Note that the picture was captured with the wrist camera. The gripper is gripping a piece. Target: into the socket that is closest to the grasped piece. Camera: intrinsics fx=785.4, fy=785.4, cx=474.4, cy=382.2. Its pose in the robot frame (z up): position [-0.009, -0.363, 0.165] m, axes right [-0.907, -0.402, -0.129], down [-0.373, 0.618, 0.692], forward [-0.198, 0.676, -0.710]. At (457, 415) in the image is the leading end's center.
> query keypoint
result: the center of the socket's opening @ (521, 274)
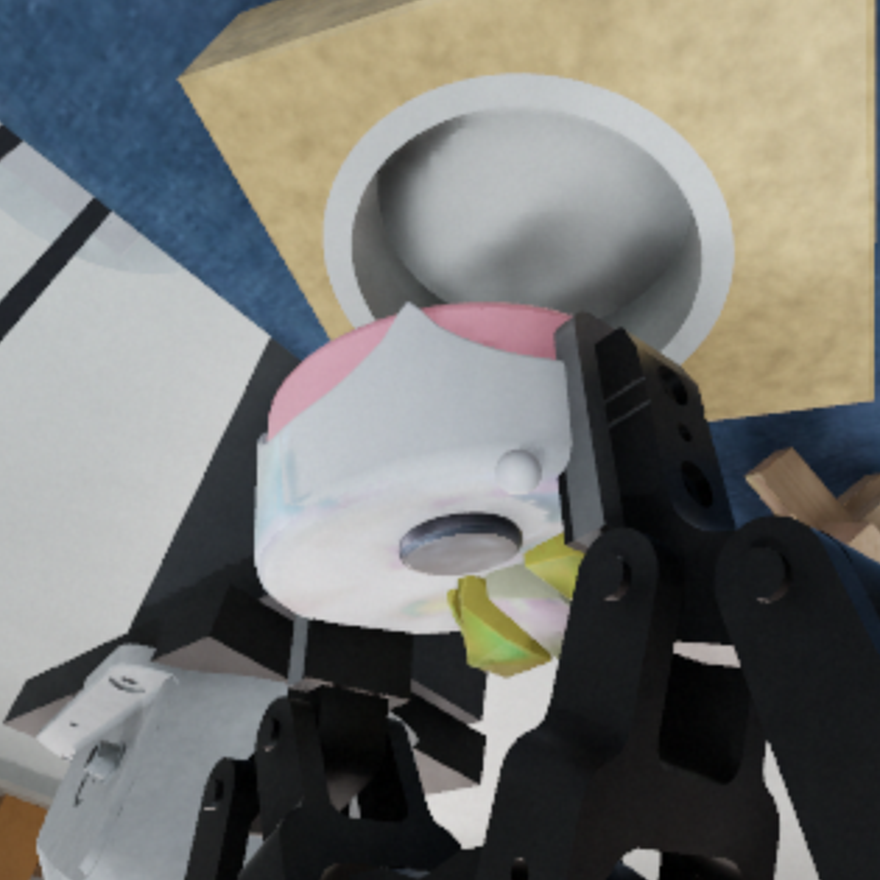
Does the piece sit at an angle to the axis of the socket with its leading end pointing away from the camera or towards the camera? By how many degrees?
Towards, 10 deg

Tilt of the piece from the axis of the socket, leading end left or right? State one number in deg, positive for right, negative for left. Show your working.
Leading end at (457, 415)
30 mm back along its center line: (477, 570)
If it were straight, that would be at (429, 552)
The difference has a component of 50.3 px right
At about 6.21 px/mm, that's 50.3 / 6.21 = 8.1 mm
Its rear end leans asin(8.1 / 30) = 16° that way, so its leading end points left
Final answer: -16

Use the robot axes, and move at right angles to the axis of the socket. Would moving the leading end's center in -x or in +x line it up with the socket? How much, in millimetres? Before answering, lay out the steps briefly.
Move right ≈ 7.7 mm, along [-0.95, -0.30, 0.00]
Move away from the camera ≈ -9.6 mm, along [-0.30, 0.95, 0.00]
x: 7.7 × -0.95 + -9.6 × -0.3 = -4.4 mm
Final answer: -x, 4.4 mm

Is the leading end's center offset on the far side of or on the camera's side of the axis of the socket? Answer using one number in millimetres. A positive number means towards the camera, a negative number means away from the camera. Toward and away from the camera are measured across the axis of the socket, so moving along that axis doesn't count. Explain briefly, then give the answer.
Leading end at (457, 415), socket at (521, 274)
Gap along the axis ≈ 33.2 mm
Pushed straight in, it lands at (479, 303)
Its miss has a component of 36.2 px away from the camera
Scale that way ≈ 3.78 px/mm
Offset = 36.2 / 3.78 = 9.6 mm
Final answer: -9.6

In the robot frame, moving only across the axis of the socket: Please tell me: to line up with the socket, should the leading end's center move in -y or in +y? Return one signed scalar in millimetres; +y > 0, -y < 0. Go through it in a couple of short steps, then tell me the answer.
Move right ≈ 7.7 mm, along [-0.95, -0.30, 0.00]
Move away from the camera ≈ -9.6 mm, along [-0.30, 0.95, 0.00]
y: 7.7 × -0.3 + -9.6 × 0.95 = -11.4 mm
Final answer: -11.4

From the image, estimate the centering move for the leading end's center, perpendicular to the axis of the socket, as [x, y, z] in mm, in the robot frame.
[-4.5, -11.4, 0.0]

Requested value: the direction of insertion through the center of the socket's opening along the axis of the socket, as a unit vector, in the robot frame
[0.00, 0.00, -1.00]
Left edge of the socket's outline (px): (351, 244)
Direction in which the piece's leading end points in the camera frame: [-0.12, -0.82, 0.55]
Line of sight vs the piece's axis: 59 deg
